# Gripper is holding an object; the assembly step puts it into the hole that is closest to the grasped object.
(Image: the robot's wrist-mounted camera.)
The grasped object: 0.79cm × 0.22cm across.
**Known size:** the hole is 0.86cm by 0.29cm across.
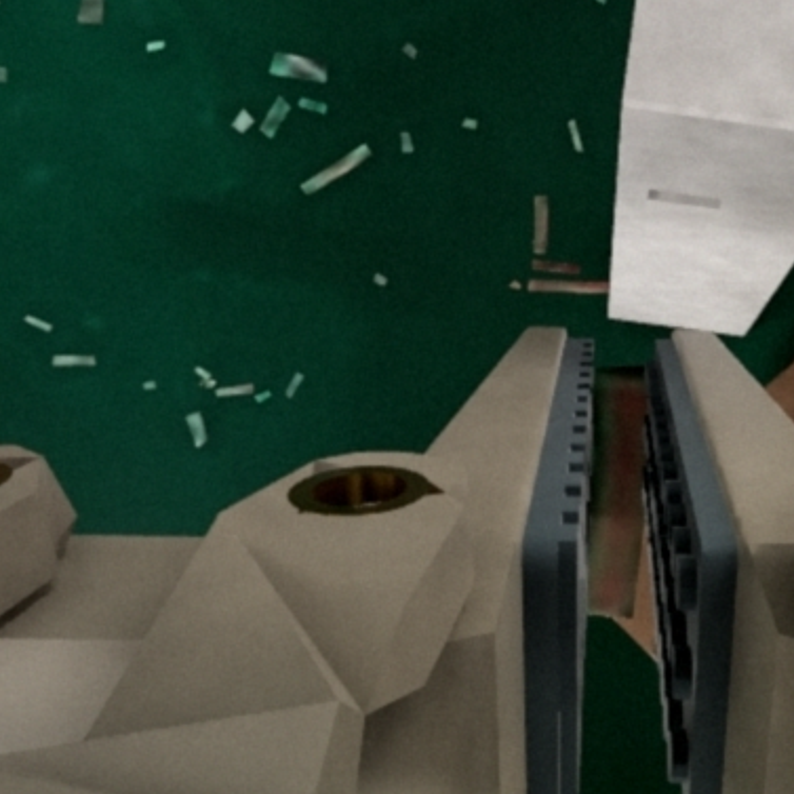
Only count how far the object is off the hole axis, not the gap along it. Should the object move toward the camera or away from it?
toward
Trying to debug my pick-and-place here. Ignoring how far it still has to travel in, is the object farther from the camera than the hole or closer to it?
Farther
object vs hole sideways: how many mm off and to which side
4 mm, left
